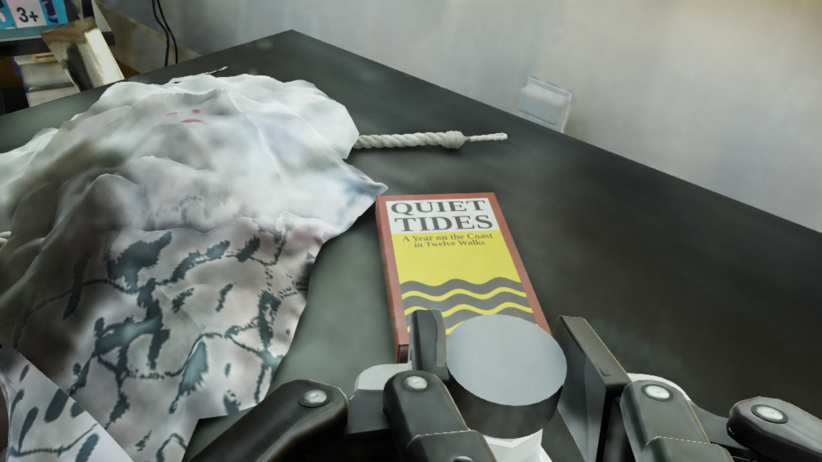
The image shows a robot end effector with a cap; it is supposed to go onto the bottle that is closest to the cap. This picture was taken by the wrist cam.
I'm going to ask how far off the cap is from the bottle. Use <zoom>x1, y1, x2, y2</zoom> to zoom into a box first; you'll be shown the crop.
<zoom>440, 302, 600, 462</zoom>
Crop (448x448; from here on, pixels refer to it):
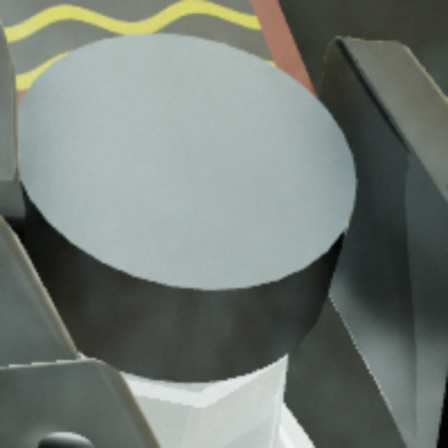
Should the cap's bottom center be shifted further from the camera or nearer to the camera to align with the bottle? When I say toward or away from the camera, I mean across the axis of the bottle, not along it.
Nearer
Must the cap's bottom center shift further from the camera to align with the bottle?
No
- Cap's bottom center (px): (163, 244)
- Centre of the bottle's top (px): (158, 289)
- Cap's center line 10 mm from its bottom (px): (179, 167)
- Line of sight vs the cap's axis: 41.9 degrees
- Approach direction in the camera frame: [-0.07, 0.80, 0.59]
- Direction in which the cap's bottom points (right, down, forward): [-0.06, 0.81, 0.58]
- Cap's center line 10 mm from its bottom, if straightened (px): (181, 168)
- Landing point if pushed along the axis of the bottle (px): (160, 258)
